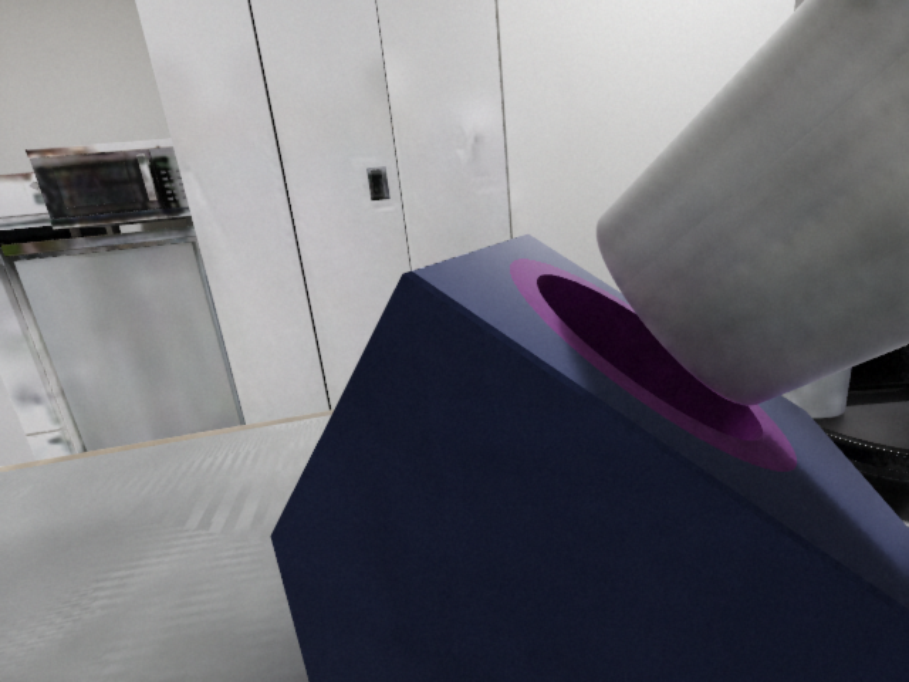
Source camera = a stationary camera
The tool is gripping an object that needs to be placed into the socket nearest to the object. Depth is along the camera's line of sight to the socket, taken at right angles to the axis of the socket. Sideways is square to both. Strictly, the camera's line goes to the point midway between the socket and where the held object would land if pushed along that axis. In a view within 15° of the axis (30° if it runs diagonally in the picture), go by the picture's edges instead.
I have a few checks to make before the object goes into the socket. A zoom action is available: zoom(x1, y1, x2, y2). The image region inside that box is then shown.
zoom(389, 0, 909, 520)
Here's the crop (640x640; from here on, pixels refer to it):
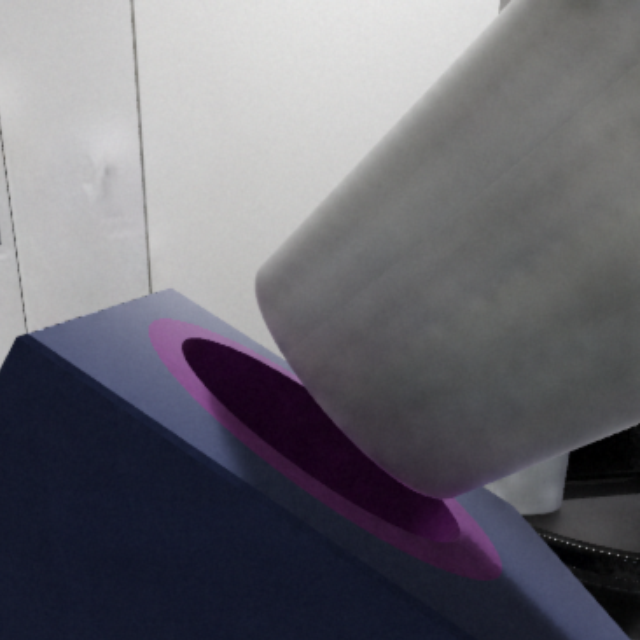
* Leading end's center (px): (350, 375)
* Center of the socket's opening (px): (313, 424)
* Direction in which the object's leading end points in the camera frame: [-0.58, 0.55, 0.60]
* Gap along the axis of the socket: 8.0 mm
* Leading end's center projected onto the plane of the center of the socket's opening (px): (311, 423)

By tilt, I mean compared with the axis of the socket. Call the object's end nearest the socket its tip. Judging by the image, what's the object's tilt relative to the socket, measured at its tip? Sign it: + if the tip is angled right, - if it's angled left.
-16°

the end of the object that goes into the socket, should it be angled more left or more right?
right

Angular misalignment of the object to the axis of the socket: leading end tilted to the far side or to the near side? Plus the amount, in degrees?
8 deg to the far side

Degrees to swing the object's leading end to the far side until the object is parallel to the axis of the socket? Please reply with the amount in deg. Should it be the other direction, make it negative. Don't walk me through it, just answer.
-8

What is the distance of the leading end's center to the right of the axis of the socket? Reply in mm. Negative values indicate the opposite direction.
-0.4
